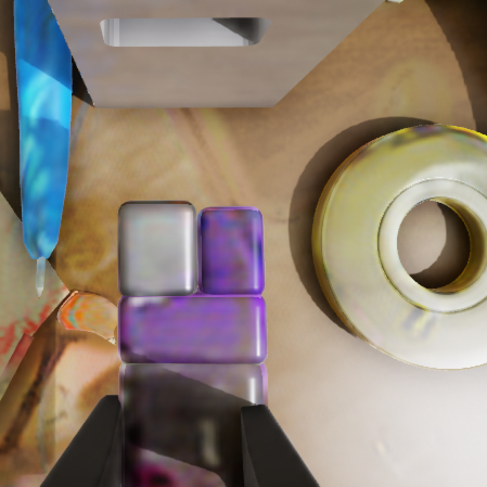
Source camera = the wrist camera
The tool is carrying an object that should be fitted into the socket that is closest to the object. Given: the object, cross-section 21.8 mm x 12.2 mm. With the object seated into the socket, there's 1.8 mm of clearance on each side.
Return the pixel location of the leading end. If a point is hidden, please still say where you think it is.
[187, 201]

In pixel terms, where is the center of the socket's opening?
[183, 33]

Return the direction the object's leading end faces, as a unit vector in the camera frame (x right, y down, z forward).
[-0.01, -0.99, 0.13]

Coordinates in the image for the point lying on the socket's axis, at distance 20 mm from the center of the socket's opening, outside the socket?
[185, 161]

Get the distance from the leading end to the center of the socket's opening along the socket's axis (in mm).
26

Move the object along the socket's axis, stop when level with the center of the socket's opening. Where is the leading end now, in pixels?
[185, 38]

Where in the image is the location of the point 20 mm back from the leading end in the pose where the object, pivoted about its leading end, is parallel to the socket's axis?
[189, 333]

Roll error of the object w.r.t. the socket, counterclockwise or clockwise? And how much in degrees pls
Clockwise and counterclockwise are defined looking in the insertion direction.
3.3° counterclockwise

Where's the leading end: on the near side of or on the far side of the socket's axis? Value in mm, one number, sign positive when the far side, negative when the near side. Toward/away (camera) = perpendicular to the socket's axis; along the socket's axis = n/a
3

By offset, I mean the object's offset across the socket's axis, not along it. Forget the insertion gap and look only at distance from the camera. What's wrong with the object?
Too far from the camera.

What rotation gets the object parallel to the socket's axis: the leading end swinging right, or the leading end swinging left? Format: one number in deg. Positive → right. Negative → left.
0.2

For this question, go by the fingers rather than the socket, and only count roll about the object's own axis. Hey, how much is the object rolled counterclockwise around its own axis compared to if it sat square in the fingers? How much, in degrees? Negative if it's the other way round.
-0.3
